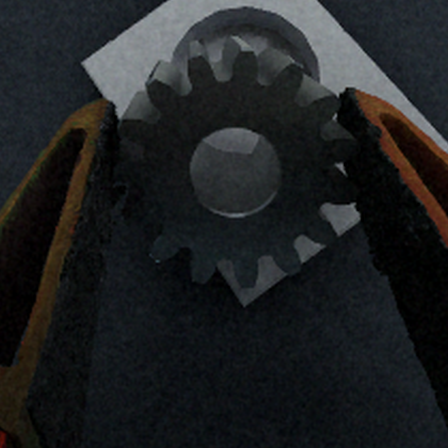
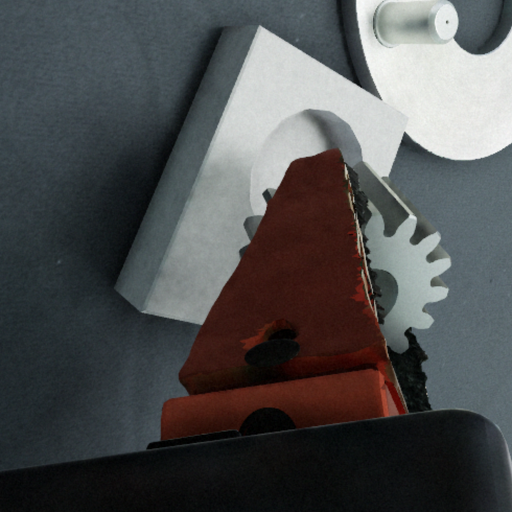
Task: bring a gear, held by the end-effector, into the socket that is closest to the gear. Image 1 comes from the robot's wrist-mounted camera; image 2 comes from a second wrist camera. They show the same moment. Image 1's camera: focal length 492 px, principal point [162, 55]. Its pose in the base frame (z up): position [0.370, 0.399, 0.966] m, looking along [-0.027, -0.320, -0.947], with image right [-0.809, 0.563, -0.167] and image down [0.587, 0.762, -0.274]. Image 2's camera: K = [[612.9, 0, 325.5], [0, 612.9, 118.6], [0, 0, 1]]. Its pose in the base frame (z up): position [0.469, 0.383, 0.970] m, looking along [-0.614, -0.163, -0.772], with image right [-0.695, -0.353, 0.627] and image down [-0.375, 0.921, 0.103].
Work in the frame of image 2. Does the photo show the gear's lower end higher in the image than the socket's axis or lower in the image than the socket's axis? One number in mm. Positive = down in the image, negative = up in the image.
+12.7
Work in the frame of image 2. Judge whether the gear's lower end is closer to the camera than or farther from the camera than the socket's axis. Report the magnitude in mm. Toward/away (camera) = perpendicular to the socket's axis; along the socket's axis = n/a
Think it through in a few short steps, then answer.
Image 2: leading end at [323, 234], socket at [310, 179]
Image 1: leading end at [224, 131], socket at [242, 77]
Let g be the gap along the axis, d the offset away from image 2's camera, and s the offset downward in image 2
s ≈ 12.7 mm
In image 2 it looks 6.7 mm out along the axis: 0.63 g + 0.77 d - 0.04 s = 6.7
In image 1 it looks -4.6 mm across the axis (right is positive): 0.8 d + 0.6 s = -4.6
Solving: g = 30.1 mm, d = -15.3 mm
Answer: 15.3 mm closer
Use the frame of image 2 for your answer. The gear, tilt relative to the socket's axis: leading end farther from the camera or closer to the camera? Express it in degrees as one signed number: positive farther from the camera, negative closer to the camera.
+10
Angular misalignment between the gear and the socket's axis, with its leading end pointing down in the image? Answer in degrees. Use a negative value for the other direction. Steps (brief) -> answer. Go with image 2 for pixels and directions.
Leading end at [323, 234]
10 mm back along its center line: [337, 257]
If it were straight, that would be at [349, 244]
The difference has a component of 16.0 px down in the image
At about 4.36 px/mm, that's 16.0 / 4.36 = 3.7 mm
Its rear end leans asin(3.7 / 10) = 22° that way, so its leading end points up in the image
Answer: -22
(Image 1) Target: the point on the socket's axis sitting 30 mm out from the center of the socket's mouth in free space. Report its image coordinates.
[240, 46]
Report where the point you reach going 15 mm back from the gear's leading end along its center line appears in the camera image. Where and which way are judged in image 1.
[229, 153]
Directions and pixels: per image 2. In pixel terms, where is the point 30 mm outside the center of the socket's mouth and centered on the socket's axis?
[379, 200]
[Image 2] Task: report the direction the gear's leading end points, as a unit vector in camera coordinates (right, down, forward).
[-0.35, -0.39, 0.85]
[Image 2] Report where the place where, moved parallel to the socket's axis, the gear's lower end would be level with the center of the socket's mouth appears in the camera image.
[257, 207]
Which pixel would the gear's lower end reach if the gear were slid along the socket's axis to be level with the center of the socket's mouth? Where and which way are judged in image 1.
[229, 145]
